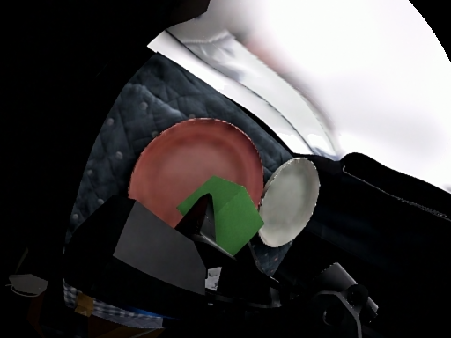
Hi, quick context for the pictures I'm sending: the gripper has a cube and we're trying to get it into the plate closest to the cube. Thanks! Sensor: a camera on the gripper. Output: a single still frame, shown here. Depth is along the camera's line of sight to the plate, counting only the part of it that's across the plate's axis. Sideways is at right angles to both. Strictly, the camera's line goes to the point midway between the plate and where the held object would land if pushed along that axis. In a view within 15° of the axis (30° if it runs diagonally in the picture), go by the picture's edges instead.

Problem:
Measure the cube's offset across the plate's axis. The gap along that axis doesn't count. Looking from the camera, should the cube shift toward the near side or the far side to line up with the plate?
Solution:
Far side

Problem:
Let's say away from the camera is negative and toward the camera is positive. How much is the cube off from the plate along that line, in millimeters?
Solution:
+16 mm

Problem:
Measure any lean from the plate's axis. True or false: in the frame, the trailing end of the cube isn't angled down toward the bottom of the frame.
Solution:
True

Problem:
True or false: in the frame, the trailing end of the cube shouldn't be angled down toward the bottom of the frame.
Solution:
False

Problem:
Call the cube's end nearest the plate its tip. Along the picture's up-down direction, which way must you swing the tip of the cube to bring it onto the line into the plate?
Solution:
Upward

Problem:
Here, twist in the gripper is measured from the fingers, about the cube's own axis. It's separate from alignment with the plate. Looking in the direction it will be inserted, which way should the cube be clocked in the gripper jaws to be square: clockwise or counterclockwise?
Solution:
Counterclockwise
